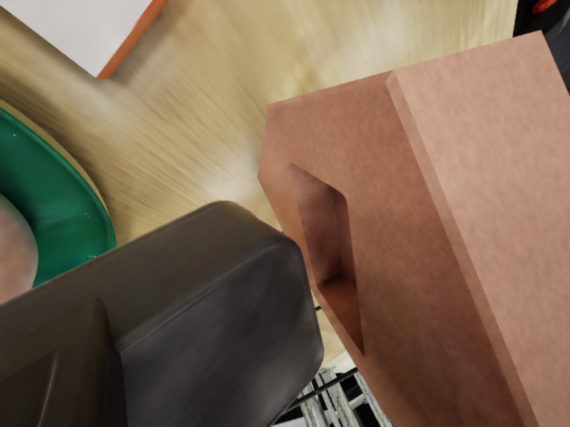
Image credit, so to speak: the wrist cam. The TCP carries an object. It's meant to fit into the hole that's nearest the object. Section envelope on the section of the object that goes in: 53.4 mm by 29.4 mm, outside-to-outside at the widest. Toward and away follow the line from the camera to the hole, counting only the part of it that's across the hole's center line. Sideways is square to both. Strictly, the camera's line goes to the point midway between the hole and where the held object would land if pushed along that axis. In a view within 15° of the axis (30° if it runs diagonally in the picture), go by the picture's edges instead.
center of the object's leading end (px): [285, 278]
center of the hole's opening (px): [325, 259]
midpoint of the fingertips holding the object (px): [141, 392]
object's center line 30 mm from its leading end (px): [186, 353]
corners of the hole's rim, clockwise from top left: [287, 160], [348, 192], [365, 362], [316, 286]
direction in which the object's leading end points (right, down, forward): [0.77, -0.44, 0.46]
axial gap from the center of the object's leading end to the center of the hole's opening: 13.8 mm
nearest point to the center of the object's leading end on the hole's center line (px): [284, 277]
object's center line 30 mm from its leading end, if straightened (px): [184, 322]
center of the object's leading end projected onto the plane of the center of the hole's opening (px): [326, 260]
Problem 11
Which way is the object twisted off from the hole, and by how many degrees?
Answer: Clockwise, 2°
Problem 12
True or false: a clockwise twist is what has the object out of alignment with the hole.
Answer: True
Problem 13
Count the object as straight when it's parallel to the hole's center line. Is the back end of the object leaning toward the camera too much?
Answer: Yes
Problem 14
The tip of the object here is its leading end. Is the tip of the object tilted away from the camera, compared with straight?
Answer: Yes
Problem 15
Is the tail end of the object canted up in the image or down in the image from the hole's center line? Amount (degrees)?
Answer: down, 13°
